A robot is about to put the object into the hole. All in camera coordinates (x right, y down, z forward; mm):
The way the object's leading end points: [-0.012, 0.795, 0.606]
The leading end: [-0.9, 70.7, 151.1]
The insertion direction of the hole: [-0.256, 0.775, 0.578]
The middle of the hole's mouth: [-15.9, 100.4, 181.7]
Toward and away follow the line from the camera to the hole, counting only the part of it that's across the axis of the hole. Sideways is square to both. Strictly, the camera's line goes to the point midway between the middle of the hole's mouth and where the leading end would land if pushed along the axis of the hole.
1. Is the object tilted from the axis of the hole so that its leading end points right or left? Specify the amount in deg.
right, 13°

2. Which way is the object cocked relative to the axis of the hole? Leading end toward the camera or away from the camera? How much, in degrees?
away, 6°

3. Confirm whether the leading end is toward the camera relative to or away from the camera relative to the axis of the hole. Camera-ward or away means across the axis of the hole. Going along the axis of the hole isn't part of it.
toward

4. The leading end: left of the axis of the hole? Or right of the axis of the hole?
right
